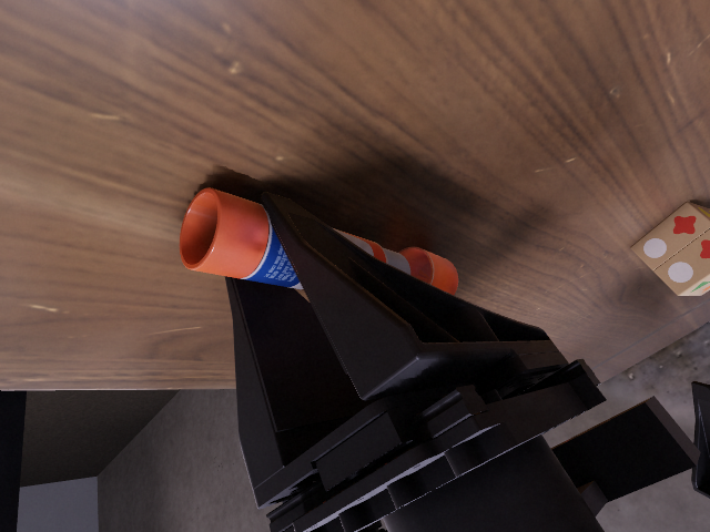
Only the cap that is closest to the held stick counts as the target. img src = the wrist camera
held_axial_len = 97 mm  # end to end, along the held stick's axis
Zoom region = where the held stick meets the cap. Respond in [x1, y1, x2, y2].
[240, 150, 520, 430]
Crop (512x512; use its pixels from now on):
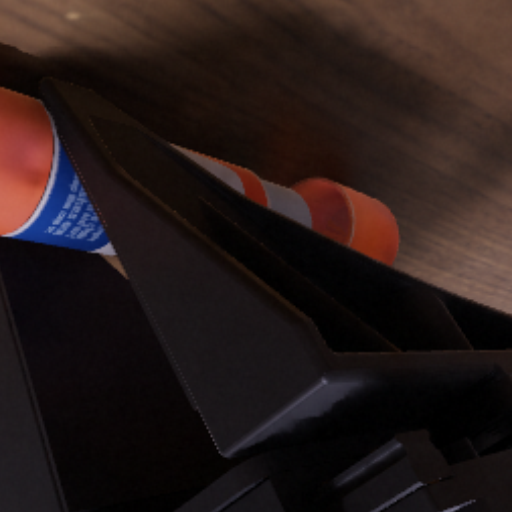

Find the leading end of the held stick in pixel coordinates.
(275, 232)

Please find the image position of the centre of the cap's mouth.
(308, 226)

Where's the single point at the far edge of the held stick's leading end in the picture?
(242, 222)

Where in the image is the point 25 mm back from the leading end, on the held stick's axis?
(209, 215)

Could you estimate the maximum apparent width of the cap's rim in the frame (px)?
94

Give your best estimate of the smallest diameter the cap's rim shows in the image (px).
75

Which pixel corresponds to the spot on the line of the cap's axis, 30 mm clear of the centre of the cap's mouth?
(236, 203)

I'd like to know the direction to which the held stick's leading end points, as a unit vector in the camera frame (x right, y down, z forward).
[0.68, 0.18, 0.71]

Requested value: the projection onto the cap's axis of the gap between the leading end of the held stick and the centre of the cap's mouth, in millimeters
10

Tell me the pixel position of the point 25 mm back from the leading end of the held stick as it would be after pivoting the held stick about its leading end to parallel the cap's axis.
(210, 213)

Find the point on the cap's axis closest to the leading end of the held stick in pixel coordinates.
(286, 219)

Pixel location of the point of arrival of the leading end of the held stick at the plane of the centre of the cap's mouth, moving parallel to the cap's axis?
(297, 239)

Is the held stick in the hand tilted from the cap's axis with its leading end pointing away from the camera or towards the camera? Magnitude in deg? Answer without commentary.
0°

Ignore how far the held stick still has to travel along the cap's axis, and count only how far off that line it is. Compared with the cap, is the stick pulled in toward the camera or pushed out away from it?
Pushed out

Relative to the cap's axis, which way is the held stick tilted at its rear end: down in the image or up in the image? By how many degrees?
1° down

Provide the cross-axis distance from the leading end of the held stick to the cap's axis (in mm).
5
